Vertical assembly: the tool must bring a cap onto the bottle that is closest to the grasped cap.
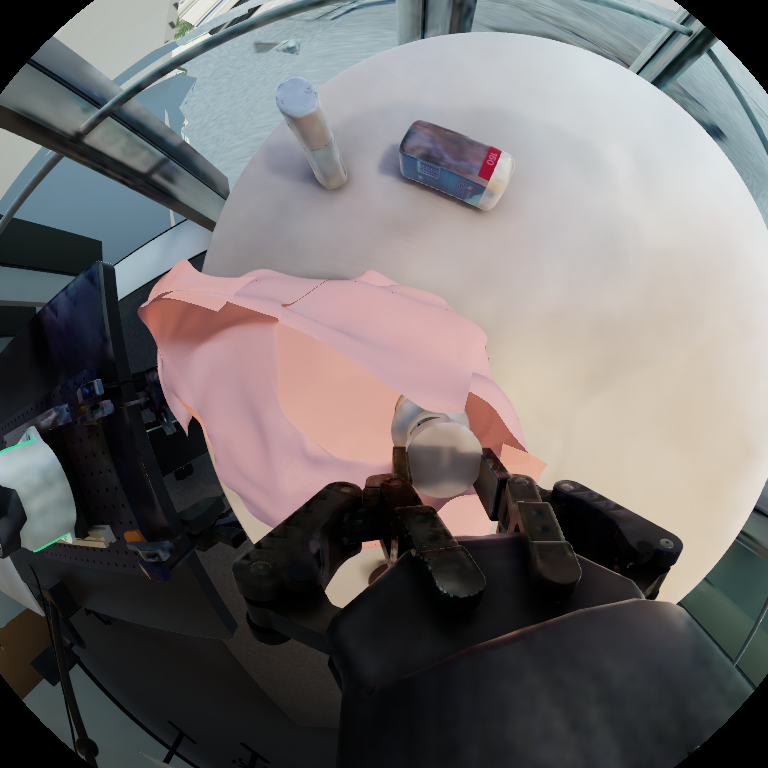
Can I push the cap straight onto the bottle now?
Yes. It's lined up and straight, so push it straight on.
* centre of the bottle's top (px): (433, 440)
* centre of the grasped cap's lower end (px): (441, 454)
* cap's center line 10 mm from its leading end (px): (443, 460)
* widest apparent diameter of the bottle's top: 50 px
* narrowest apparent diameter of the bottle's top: 47 px
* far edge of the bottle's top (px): (440, 462)
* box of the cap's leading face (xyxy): [404, 418, 477, 488]
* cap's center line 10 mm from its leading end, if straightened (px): (443, 460)
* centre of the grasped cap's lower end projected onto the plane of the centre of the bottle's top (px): (435, 437)
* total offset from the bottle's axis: 2.5 mm
